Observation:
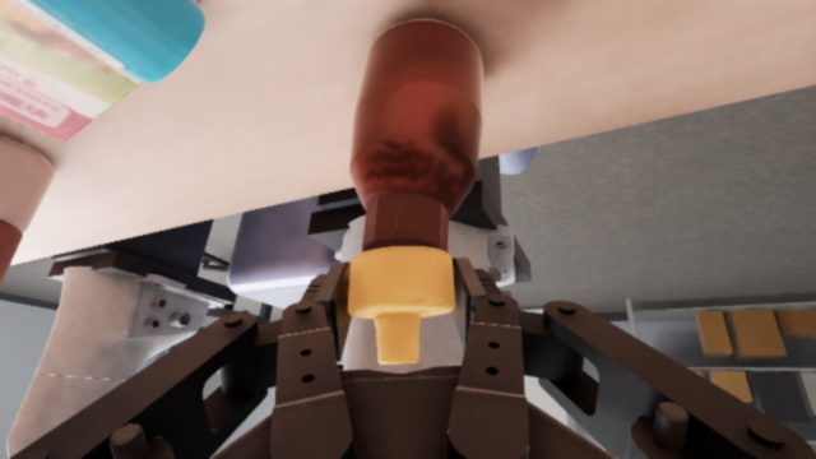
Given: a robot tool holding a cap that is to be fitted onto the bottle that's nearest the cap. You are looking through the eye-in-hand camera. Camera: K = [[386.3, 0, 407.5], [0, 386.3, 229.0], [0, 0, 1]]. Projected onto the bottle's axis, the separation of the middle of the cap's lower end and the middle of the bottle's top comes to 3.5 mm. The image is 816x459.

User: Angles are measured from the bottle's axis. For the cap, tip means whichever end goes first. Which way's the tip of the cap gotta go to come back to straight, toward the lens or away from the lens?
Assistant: Away
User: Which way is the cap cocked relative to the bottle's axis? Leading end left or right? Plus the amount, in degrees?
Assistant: 6° left
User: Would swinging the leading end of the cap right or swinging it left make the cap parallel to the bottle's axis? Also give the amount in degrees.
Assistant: 6° right
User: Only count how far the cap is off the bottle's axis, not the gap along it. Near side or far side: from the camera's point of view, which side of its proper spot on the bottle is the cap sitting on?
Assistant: Near side
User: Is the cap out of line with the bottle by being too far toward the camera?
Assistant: Yes
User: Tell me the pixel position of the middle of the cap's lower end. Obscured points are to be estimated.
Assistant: (401, 259)
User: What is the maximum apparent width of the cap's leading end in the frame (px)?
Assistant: 101
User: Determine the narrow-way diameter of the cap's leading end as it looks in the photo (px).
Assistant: 25
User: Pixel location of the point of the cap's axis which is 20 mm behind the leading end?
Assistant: (403, 310)
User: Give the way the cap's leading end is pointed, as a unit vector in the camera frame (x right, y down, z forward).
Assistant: [-0.04, -0.95, 0.32]
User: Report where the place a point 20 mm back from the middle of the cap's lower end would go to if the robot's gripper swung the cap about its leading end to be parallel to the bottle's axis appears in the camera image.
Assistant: (398, 309)
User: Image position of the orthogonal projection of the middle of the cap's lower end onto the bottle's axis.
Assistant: (403, 262)
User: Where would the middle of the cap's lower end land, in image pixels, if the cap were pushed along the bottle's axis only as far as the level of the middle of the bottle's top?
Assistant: (402, 250)
